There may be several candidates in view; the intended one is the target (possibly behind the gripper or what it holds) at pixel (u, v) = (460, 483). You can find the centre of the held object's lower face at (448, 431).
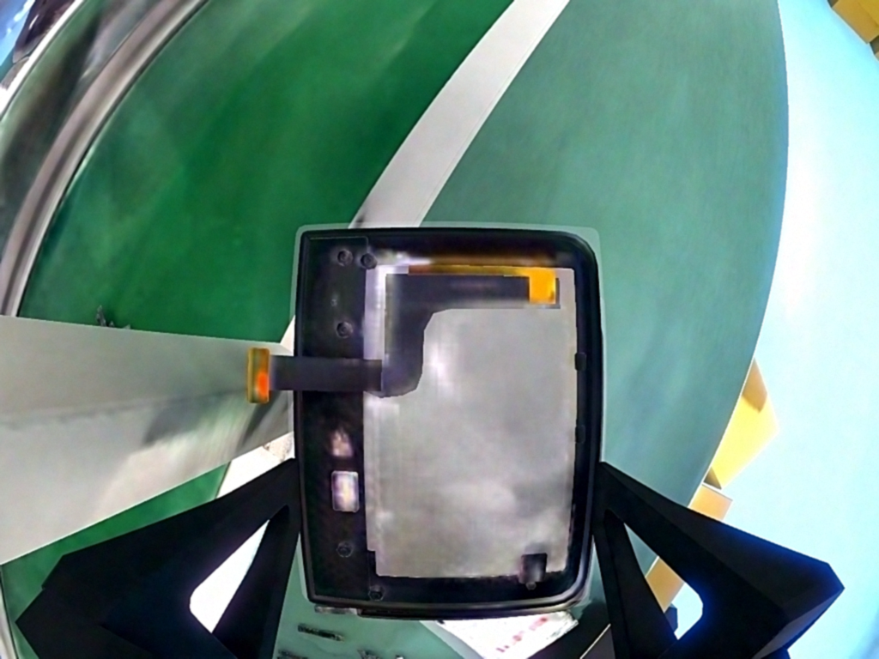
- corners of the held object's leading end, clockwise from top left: (296, 225), (598, 228), (586, 598), (303, 599)
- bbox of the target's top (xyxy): [314, 305, 605, 621]
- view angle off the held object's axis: 10°
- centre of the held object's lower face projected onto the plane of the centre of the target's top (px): (447, 425)
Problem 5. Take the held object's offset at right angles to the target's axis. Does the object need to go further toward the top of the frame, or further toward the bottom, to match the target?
Further toward the bottom
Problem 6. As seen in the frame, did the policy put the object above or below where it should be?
Above
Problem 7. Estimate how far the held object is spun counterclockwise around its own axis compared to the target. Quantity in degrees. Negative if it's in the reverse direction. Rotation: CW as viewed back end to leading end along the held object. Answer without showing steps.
-1
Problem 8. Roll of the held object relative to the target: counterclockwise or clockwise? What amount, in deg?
clockwise, 1°
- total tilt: 1°
